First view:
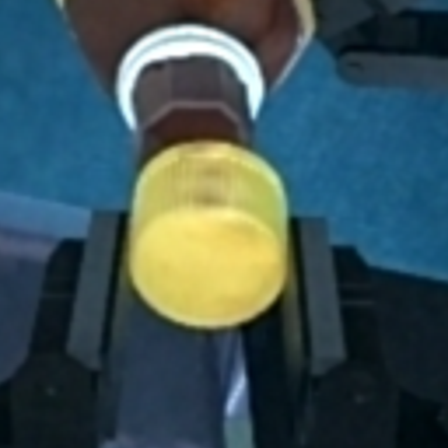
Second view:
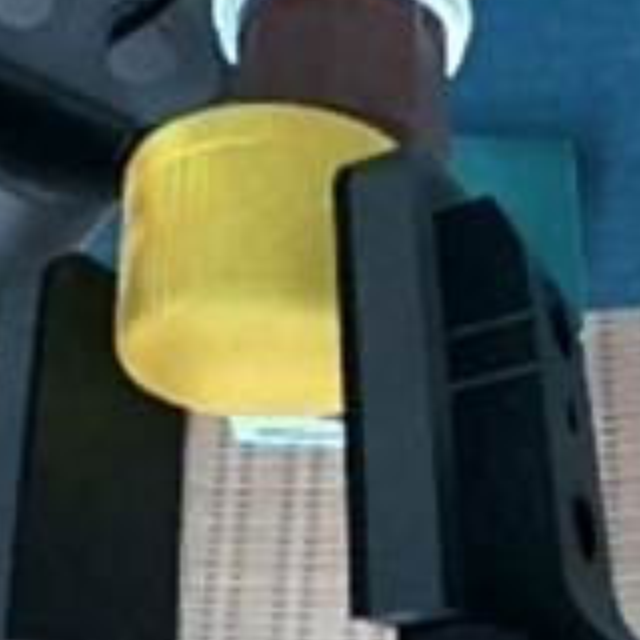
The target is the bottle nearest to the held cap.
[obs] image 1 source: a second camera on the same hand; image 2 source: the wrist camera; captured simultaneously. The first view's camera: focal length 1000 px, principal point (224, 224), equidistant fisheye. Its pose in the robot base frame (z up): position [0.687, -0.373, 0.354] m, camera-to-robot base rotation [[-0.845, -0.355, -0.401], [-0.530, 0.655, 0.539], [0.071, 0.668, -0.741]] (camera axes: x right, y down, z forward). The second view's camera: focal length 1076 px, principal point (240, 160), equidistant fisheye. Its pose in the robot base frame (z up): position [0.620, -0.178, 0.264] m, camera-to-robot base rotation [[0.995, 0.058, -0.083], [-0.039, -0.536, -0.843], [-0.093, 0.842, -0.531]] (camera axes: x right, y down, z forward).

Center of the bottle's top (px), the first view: (194, 149)
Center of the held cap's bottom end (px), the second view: (274, 187)
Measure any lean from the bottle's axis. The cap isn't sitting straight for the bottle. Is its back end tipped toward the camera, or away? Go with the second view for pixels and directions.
Toward
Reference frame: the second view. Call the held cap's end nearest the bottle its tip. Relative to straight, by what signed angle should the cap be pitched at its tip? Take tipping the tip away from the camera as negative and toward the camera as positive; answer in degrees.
+2°
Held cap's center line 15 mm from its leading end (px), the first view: (205, 257)
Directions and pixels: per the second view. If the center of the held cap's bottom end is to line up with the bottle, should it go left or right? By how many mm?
Right, 6 mm
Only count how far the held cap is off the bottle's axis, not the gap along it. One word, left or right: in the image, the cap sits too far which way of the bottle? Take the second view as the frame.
left
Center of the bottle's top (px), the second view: (335, 163)
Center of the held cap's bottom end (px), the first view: (207, 204)
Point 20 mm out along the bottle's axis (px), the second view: (325, 333)
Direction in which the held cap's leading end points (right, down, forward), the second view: [0.01, -0.83, 0.56]
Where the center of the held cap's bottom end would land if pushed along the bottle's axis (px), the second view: (279, 130)
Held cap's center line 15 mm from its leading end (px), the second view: (275, 322)
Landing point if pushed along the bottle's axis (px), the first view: (205, 181)
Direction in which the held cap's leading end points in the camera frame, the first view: [0.02, -0.65, 0.76]
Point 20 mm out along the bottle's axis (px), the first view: (199, 218)
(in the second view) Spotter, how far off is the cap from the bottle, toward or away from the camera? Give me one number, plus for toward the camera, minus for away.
+6 mm
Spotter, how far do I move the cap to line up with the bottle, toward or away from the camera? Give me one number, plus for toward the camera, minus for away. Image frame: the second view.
-6 mm
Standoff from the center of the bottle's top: 7 mm
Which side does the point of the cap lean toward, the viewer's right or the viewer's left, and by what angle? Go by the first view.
The viewer's right, 5°
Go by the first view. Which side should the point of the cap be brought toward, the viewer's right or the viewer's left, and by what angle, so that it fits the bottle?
The viewer's left, 5°
